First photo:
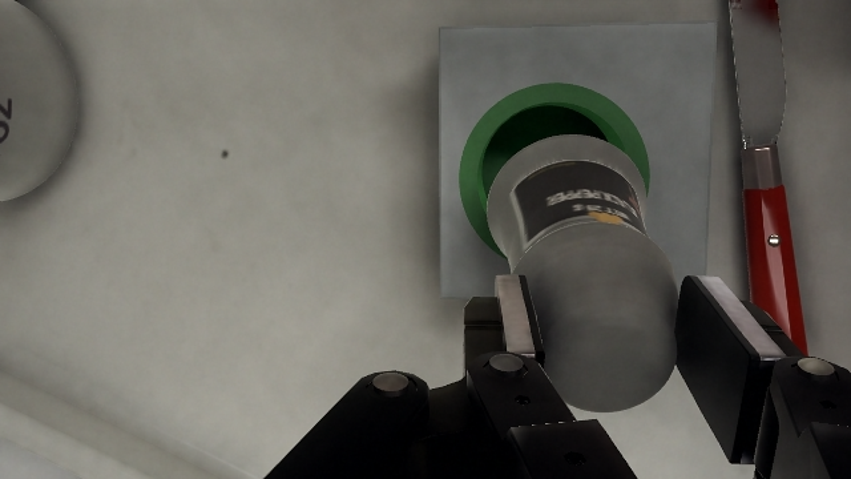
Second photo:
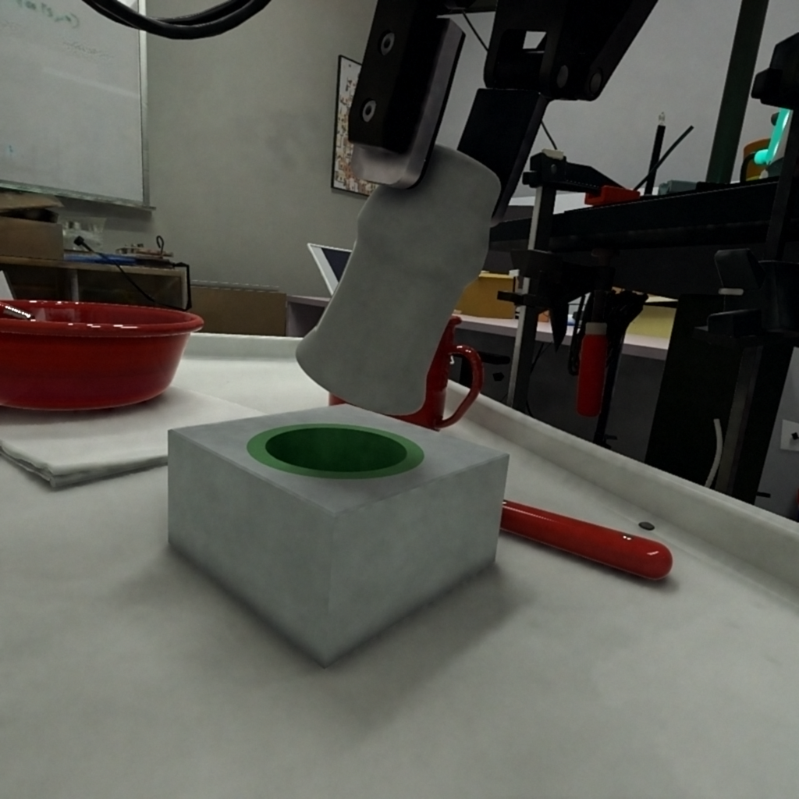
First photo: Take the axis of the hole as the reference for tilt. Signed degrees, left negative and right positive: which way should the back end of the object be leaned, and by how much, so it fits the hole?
-4.3°
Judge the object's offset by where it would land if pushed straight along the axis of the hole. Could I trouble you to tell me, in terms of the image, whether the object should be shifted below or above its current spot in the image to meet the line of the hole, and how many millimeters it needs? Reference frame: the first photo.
Above, 6.1 mm
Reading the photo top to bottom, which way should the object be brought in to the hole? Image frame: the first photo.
Toward the top
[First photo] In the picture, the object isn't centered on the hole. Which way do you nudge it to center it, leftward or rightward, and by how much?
Leftward, 2.3 mm
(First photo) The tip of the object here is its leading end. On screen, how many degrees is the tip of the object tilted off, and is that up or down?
22.0°, up
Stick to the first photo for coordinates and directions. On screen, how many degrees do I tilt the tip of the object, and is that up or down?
22.0°, down
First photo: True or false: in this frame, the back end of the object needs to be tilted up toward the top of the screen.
True
